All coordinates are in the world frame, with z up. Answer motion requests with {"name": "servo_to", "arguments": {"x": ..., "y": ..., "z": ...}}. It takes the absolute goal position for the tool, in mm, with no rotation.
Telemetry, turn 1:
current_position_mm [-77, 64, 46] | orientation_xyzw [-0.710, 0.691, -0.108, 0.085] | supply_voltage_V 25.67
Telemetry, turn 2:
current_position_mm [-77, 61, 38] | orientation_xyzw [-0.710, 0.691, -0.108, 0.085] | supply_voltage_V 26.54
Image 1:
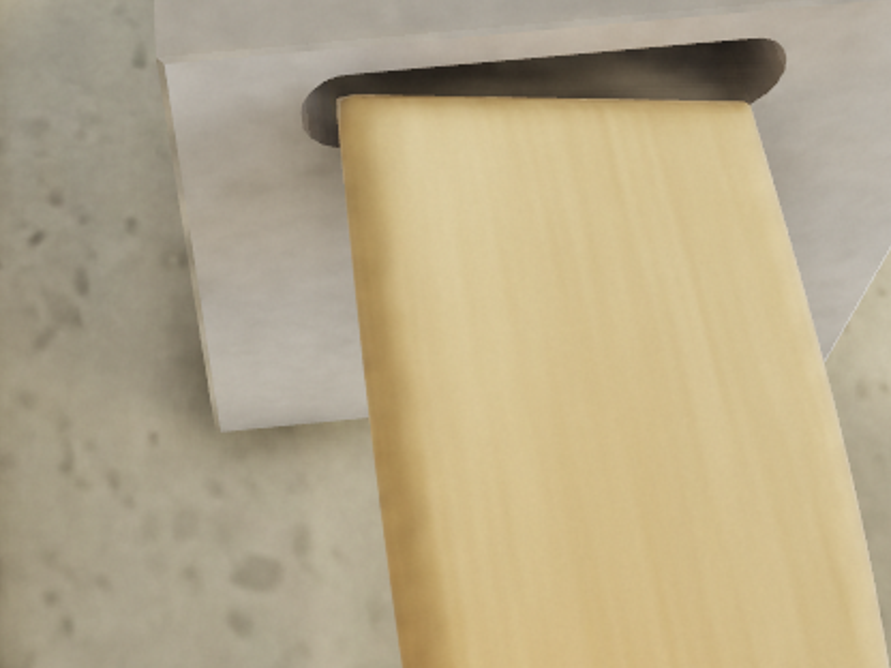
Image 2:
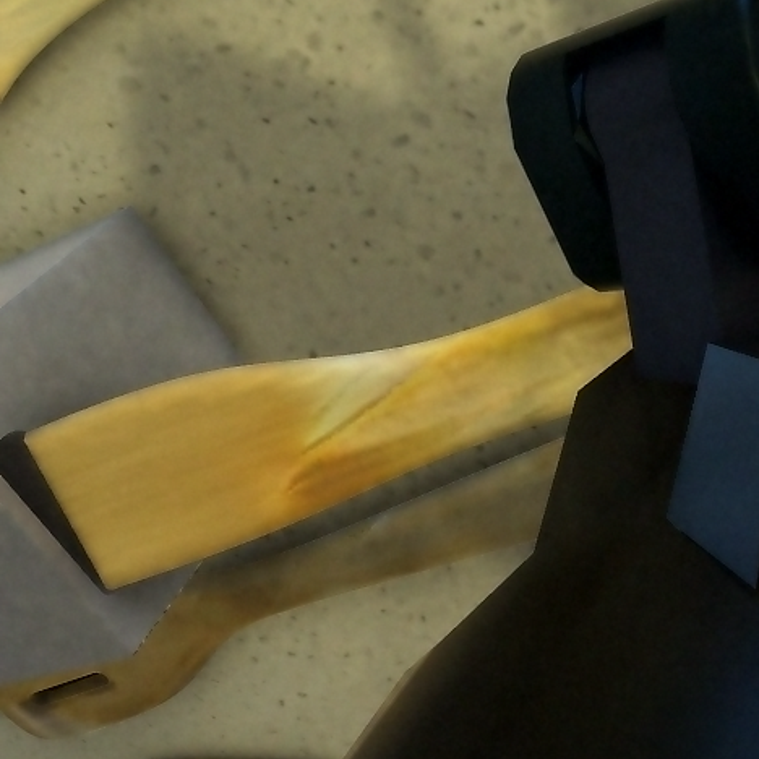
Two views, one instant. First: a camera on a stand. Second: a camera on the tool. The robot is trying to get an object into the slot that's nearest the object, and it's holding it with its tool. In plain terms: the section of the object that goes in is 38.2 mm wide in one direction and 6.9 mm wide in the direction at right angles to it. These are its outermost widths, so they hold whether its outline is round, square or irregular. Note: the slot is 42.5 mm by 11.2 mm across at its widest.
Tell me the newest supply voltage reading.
26.54 V

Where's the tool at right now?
[-77, 61, 38]
